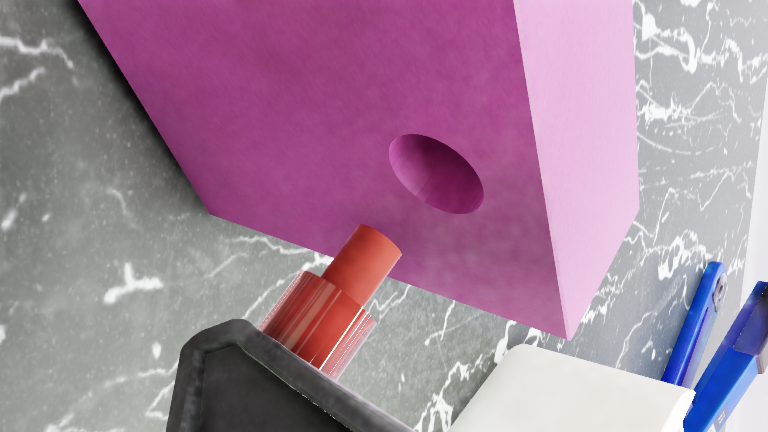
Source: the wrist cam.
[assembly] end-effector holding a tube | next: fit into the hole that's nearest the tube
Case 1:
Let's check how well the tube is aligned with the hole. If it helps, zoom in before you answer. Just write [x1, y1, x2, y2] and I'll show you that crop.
[250, 62, 620, 432]
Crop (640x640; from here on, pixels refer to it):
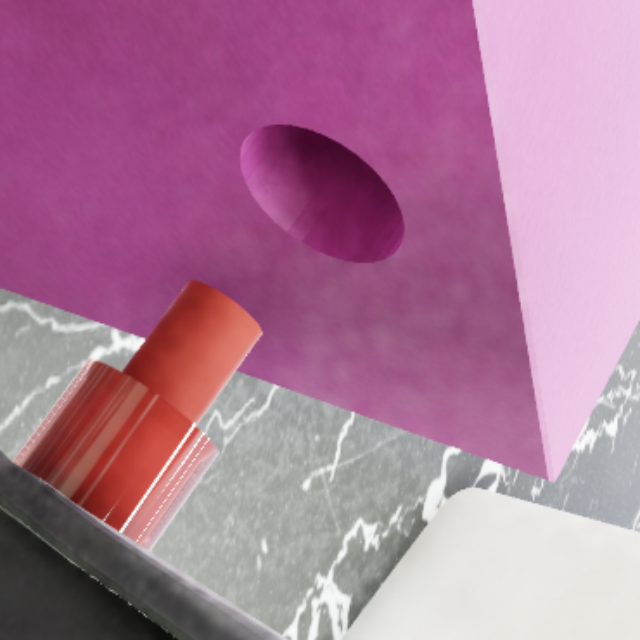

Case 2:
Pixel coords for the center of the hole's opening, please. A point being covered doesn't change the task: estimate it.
(320, 196)

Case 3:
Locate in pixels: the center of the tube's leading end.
(224, 308)

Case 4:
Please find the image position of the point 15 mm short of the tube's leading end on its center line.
(135, 430)

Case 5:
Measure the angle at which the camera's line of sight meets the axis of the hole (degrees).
57

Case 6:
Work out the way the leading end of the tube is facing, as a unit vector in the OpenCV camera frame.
[0.57, -0.78, 0.26]

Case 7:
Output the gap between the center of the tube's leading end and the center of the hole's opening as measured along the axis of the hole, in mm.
15

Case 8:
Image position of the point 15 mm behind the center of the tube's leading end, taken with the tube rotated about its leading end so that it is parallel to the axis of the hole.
(140, 423)

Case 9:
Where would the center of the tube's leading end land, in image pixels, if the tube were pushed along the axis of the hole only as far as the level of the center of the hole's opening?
(300, 204)

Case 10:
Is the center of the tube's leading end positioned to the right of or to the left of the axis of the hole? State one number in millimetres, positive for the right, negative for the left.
-1

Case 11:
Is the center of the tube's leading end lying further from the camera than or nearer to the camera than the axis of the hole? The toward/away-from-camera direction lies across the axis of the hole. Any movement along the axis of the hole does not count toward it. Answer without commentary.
further

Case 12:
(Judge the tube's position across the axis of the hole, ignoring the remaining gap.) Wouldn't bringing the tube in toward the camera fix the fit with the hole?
Yes

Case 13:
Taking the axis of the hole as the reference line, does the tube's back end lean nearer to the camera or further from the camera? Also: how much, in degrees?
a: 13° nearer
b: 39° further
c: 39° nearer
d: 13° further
d
